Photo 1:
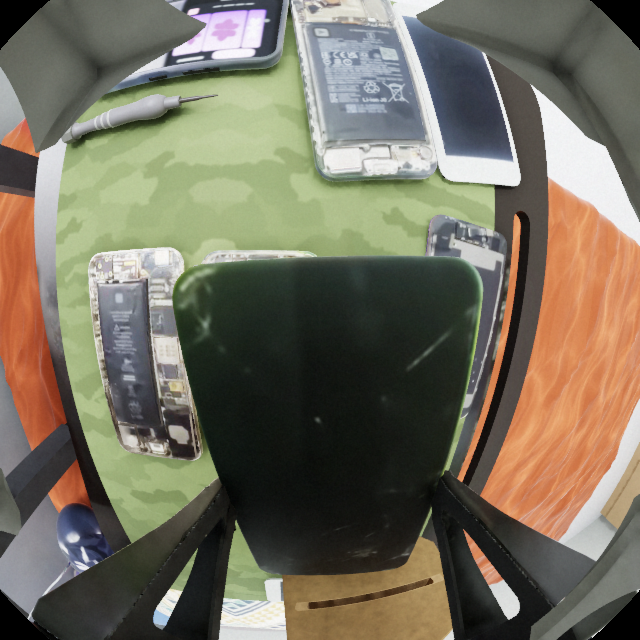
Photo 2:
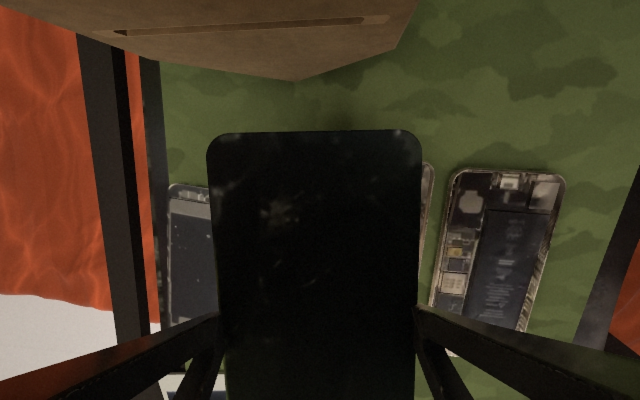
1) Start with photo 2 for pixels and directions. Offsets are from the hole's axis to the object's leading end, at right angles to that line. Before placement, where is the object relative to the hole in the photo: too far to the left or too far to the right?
It's too far to the right.
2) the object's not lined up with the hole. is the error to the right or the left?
to the right
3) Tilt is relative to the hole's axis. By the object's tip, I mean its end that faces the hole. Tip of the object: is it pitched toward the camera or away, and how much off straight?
Away, 6°
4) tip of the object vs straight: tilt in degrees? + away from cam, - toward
+6°
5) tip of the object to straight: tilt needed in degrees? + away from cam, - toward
-6°
